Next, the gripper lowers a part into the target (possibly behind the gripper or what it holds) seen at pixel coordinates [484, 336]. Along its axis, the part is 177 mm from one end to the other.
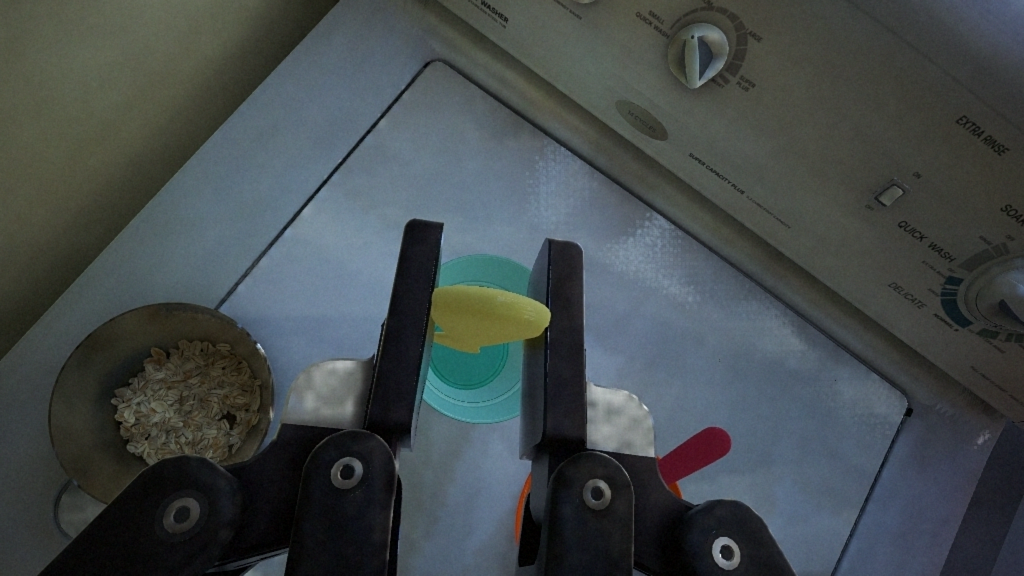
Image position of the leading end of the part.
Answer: (466, 351)

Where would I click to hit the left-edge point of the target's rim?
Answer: (400, 336)

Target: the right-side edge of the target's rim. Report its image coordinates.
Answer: (564, 337)

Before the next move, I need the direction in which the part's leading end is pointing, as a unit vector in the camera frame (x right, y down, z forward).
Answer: [-0.13, 0.16, 0.98]

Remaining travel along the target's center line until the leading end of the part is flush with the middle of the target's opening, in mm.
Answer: Can't tell exactly from nearly end-on: roughly 0 to 9 mm. A look from the side would help.

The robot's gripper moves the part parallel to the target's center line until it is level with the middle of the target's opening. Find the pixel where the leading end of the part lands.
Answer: (466, 351)

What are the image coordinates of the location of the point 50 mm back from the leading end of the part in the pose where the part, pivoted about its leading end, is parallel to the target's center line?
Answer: (474, 346)

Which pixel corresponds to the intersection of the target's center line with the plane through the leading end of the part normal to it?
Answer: (485, 336)

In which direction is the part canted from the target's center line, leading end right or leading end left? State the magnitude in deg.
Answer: right, 1°

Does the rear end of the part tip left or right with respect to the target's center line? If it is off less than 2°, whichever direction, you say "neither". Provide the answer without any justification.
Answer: neither

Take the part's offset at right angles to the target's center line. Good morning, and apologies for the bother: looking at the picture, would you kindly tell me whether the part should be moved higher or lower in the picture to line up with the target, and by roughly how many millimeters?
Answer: Higher, by 7.6 mm

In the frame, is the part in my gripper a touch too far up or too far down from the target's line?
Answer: down

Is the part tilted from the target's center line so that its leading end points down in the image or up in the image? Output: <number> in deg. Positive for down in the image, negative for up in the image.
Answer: 0
